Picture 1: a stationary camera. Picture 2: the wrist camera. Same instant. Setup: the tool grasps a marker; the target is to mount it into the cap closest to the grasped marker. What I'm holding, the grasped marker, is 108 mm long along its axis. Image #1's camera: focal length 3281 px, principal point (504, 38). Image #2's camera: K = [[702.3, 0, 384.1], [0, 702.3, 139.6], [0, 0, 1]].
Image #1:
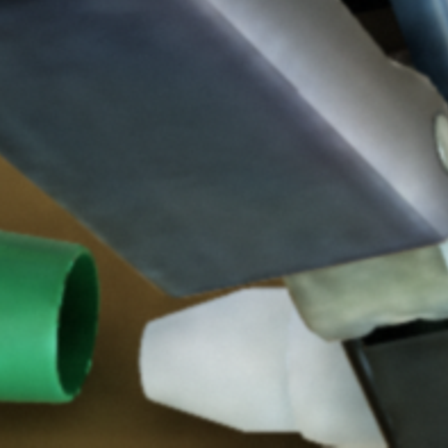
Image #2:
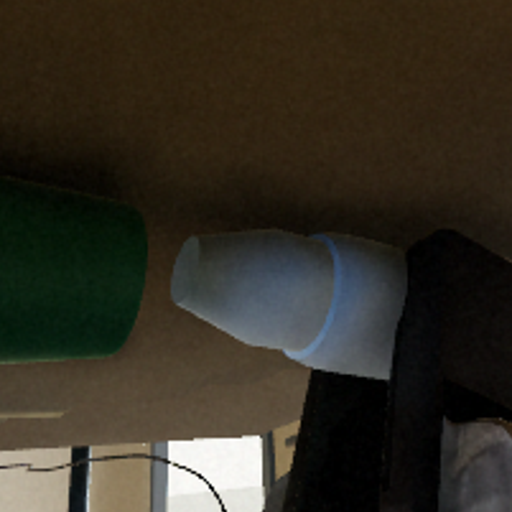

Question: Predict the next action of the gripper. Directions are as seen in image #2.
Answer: Swing the marker's rear end 6° up in the image and 3° away from the camera, pivoting on its leading end. Shift the marker 1.6 mm down in the image and 2.4 mm towards the camera. Then slide it straight in.
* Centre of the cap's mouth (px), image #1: (77, 324)
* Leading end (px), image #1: (152, 360)
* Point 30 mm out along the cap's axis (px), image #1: (364, 353)
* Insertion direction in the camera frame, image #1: [-0.98, -0.09, 0.15]
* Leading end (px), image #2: (184, 269)
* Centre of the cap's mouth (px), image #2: (118, 278)
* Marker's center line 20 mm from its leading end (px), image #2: (328, 299)
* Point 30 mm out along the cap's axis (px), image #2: (346, 296)
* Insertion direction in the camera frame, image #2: [-0.78, -0.20, -0.59]
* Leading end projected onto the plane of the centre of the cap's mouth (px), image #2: (114, 262)
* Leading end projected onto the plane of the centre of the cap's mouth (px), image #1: (74, 352)
